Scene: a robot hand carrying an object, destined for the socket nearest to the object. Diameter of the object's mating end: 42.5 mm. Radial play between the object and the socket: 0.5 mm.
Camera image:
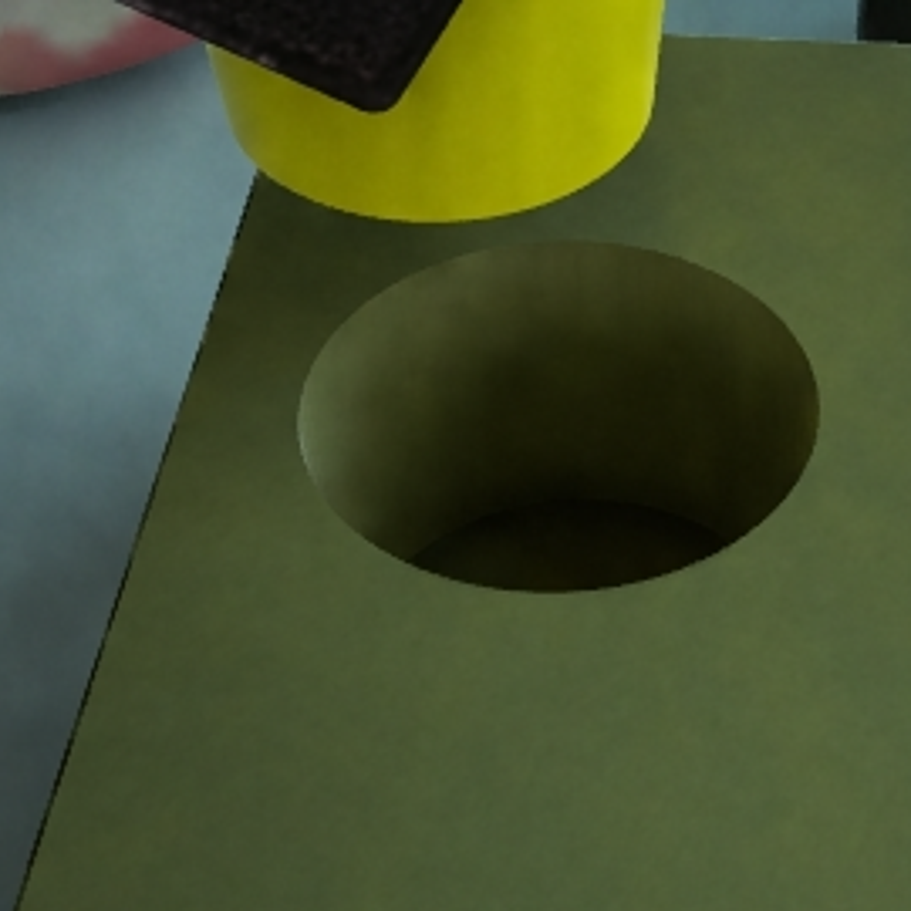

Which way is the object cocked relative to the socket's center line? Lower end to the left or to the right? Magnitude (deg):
1 deg left
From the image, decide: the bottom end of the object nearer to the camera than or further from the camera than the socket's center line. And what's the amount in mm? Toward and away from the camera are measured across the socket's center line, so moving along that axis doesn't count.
25.9 mm further
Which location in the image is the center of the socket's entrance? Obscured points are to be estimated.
(560, 402)
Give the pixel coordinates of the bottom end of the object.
(441, 93)
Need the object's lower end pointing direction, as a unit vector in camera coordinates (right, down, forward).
[-0.04, 0.64, 0.76]
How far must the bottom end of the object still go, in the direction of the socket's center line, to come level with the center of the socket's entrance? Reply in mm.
13.2 mm
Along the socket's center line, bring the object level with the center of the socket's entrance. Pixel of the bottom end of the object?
(455, 218)
